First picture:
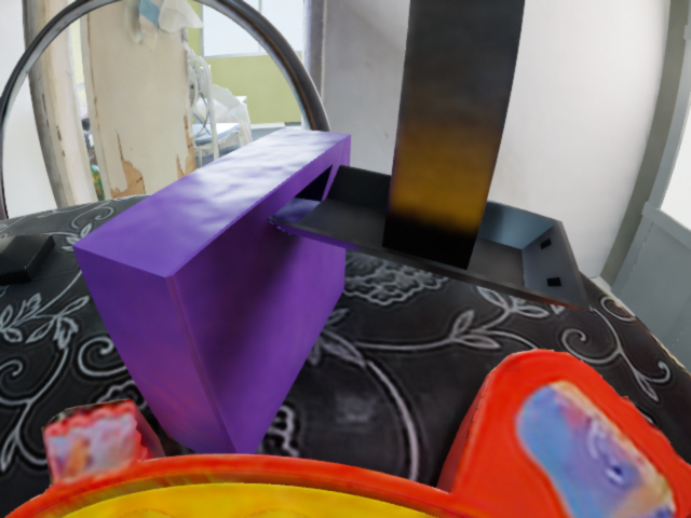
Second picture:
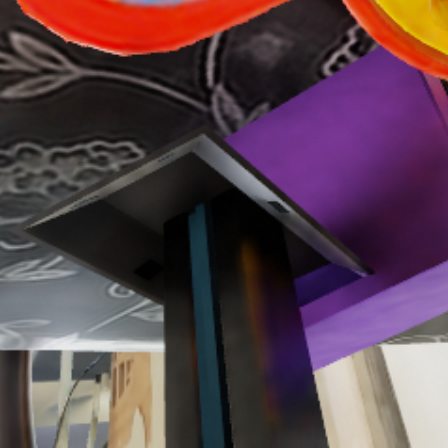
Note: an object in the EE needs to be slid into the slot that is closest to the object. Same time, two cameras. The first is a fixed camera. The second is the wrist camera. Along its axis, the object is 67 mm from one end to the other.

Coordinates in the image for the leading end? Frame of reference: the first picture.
(310, 201)

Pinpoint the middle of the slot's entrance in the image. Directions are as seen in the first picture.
(306, 202)

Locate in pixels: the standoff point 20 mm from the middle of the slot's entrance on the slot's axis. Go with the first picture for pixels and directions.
(380, 214)

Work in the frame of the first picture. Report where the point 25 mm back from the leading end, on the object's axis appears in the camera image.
(403, 224)

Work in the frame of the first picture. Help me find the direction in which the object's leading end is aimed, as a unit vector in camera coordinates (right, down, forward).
[-0.93, -0.27, 0.27]

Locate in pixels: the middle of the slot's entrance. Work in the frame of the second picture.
(296, 290)

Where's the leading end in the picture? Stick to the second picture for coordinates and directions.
(297, 290)

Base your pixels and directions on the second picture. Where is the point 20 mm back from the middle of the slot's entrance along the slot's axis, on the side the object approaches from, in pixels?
(247, 267)

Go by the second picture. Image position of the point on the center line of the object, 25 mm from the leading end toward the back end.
(240, 252)

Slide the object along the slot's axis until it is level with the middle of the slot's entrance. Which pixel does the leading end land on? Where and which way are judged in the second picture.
(301, 292)

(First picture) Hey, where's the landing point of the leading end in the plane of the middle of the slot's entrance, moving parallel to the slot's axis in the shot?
(304, 200)

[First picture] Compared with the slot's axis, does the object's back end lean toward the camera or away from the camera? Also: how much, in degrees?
toward, 3 degrees

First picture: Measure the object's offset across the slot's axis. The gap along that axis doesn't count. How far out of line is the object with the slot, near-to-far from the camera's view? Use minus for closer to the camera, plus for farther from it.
-1.6 mm

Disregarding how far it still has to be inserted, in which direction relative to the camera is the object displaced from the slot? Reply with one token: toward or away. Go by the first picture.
toward

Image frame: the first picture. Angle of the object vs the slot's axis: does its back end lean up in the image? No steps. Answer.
no

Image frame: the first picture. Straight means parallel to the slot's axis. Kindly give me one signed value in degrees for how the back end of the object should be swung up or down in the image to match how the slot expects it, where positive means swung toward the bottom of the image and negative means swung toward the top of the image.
-4°

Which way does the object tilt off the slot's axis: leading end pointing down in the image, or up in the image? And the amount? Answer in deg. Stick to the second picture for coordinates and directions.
down, 4 degrees
